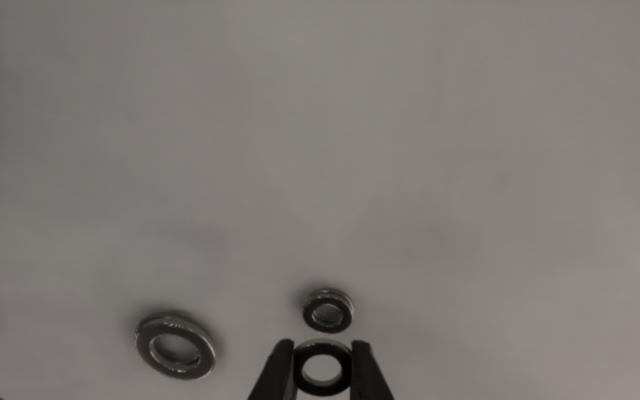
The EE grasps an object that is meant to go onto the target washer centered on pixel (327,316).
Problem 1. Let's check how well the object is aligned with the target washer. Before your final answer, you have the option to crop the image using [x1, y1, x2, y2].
[160, 160, 400, 400]
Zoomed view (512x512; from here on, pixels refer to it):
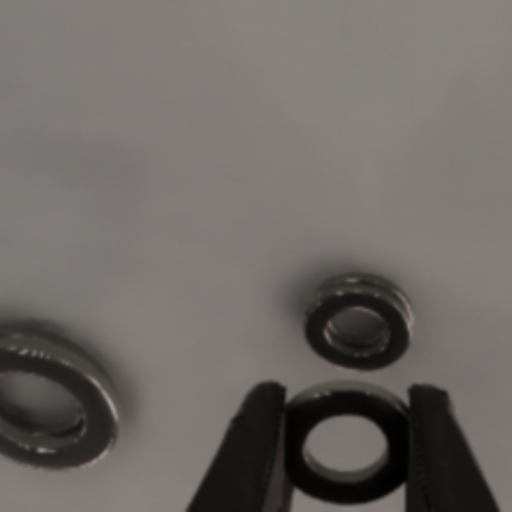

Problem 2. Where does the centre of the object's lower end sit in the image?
[346, 438]

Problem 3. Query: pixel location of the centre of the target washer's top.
[356, 333]

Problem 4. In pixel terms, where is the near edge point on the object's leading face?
[351, 378]

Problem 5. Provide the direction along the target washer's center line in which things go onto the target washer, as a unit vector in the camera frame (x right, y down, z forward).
[0.09, -0.43, 0.90]

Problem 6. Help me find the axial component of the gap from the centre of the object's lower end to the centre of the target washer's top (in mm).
29.6

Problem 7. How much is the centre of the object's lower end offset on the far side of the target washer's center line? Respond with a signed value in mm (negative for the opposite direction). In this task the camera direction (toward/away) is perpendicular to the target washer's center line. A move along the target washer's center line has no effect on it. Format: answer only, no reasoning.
-11.0

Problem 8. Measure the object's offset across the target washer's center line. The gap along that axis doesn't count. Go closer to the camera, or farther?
Farther.

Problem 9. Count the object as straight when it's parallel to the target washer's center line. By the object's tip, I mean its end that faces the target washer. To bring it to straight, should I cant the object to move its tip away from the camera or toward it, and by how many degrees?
Tip toward the camera, 8.3°

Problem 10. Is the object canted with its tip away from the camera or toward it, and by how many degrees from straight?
Tip away from the camera, 8.3°

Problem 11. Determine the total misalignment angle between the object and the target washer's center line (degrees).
9.1
